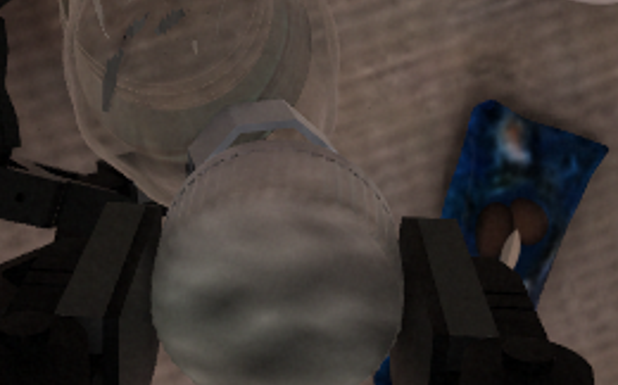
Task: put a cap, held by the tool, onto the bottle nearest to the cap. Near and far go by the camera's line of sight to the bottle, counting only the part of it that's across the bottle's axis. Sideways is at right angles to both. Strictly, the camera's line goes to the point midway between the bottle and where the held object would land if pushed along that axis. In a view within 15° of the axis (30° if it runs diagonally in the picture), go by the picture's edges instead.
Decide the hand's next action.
Swing the cap's tail end 13 degrees to the right, pivoting on its leading end. Move the cap 2.6 mm to the right and 8.3 mm further from the camera. Then slide it straight on.
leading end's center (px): [279, 246]
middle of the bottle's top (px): [270, 191]
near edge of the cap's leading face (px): [228, 148]
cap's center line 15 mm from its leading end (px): [276, 302]
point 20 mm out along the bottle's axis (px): [293, 233]
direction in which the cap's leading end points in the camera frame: [0.05, -0.43, 0.90]
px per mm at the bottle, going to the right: 6.0
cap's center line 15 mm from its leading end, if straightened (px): [301, 289]
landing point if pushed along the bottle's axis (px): [235, 157]
